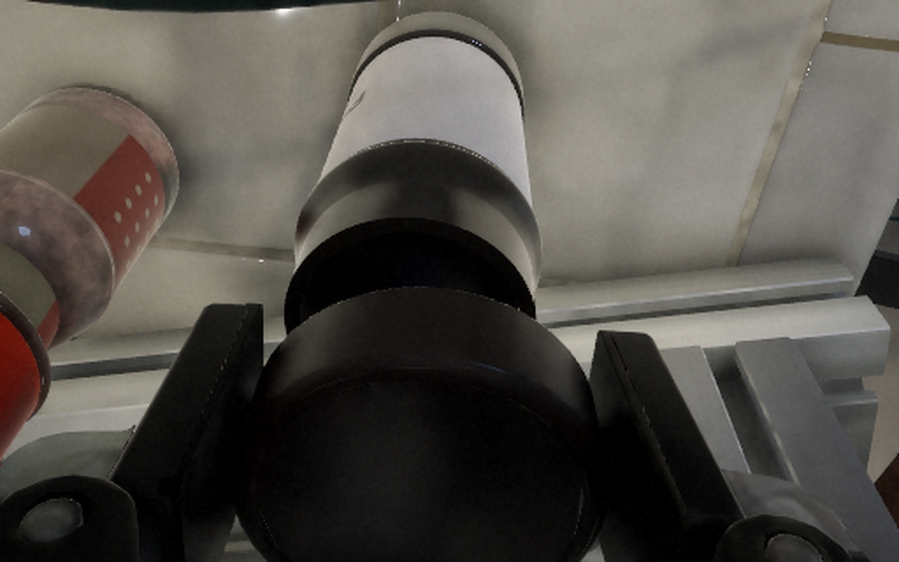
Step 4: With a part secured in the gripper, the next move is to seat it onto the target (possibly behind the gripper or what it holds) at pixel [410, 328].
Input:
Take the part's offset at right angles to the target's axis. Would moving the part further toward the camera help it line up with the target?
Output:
No
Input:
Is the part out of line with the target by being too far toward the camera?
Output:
Yes
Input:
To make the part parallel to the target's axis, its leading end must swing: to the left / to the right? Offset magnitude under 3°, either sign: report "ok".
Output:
ok
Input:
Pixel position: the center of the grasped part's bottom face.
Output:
(424, 427)
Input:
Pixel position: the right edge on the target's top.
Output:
(536, 339)
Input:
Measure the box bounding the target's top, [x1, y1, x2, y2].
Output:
[284, 218, 536, 421]
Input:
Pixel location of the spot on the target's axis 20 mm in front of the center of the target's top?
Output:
(400, 416)
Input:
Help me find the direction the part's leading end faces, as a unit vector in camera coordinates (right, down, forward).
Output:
[0.01, -0.54, 0.84]
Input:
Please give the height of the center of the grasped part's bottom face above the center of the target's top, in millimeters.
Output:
23.7 mm
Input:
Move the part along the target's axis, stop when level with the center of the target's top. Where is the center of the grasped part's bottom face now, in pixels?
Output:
(431, 320)
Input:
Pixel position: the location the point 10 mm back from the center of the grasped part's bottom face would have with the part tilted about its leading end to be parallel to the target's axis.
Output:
(420, 485)
